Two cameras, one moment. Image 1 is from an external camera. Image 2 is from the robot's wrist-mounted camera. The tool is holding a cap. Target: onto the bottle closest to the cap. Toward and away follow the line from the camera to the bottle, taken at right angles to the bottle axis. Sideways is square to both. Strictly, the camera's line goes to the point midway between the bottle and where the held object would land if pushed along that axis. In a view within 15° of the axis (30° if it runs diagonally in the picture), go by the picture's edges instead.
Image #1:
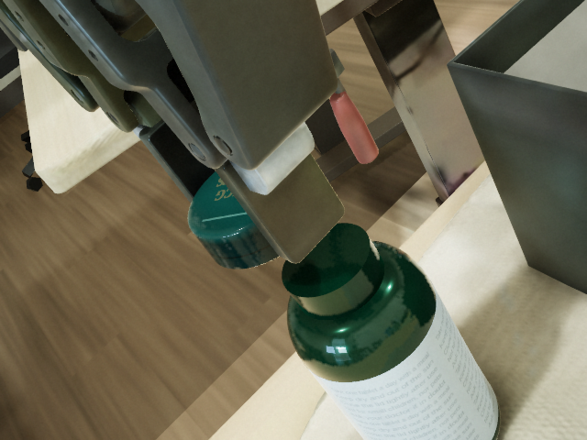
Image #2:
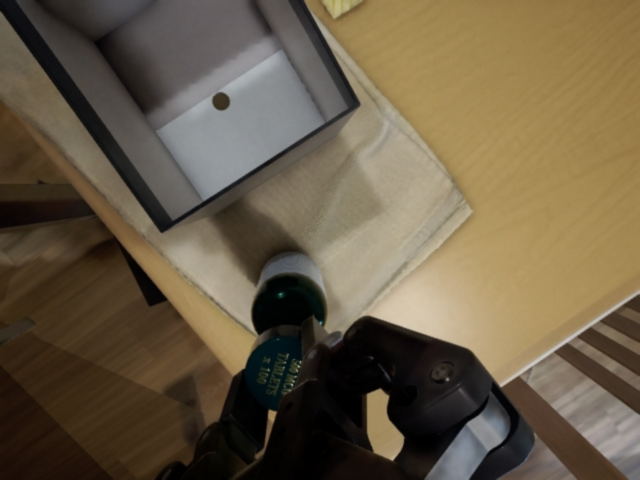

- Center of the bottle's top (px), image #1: (324, 258)
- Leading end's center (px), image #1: (268, 219)
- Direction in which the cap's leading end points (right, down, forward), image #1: [0.47, 0.69, 0.55]
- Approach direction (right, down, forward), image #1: [0.46, 0.68, 0.57]
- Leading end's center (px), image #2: (287, 361)
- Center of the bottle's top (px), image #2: (289, 328)
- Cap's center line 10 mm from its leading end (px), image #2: (286, 371)
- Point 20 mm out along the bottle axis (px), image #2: (288, 344)
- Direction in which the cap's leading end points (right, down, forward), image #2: [-0.05, -0.17, 0.98]
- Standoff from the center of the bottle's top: 21.7 mm
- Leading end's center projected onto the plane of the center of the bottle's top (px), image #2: (288, 342)
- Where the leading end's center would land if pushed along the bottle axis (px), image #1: (301, 266)
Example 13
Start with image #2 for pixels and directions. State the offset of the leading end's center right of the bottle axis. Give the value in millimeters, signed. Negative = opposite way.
-0.3
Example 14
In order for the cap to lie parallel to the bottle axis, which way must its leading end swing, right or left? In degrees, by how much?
Left, 1.2°
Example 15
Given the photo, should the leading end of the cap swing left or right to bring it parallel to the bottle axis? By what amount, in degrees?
Left, 1.2°
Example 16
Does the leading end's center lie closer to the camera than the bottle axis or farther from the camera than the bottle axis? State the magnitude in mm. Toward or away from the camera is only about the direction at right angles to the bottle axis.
Farther, 8.3 mm
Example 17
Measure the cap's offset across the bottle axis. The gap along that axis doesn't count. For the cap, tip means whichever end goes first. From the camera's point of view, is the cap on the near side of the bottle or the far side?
The far side.
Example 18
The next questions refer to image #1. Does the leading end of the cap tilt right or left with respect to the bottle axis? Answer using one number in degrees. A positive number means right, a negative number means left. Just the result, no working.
0.2
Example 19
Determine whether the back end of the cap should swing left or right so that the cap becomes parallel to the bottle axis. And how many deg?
Right, 0.2°
